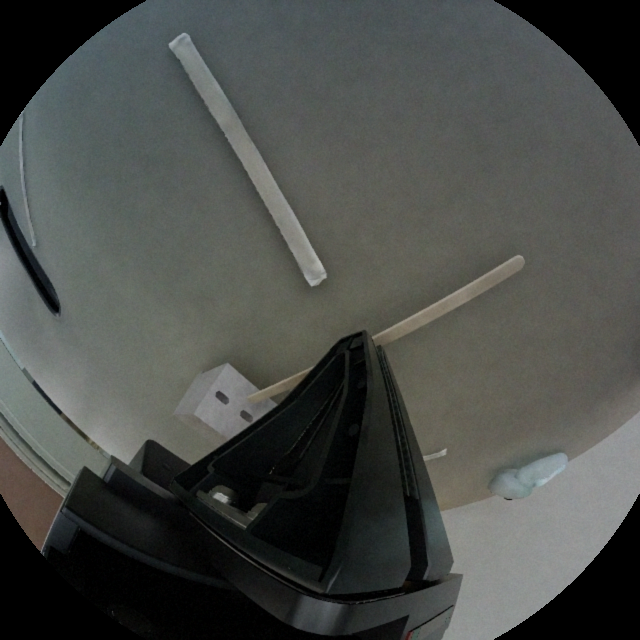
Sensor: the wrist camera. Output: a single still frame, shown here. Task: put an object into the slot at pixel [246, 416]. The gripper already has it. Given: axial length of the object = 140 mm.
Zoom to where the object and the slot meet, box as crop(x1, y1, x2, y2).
crop(190, 350, 290, 450)
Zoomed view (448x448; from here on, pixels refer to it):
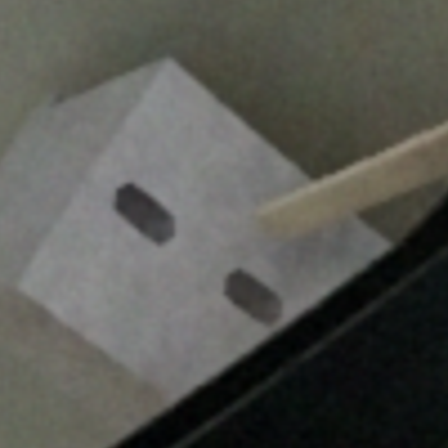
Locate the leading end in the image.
(263, 228)
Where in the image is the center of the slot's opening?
(253, 297)
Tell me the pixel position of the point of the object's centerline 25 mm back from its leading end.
(401, 168)
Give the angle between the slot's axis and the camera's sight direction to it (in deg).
29 deg
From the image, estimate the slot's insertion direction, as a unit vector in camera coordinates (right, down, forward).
[-0.71, 0.32, 0.63]
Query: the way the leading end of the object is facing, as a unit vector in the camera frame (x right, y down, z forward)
[-0.77, 0.46, 0.45]
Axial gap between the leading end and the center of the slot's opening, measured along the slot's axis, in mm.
4 mm
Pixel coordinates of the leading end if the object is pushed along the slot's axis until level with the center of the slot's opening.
(246, 230)
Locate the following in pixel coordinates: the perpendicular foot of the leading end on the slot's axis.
(270, 297)
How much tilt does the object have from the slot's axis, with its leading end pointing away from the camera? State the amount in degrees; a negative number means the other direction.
-9
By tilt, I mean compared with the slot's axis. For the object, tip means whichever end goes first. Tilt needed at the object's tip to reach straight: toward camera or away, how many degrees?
Away, 9°
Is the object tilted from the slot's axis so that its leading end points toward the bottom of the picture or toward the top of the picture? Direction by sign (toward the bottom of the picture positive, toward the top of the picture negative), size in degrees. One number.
10
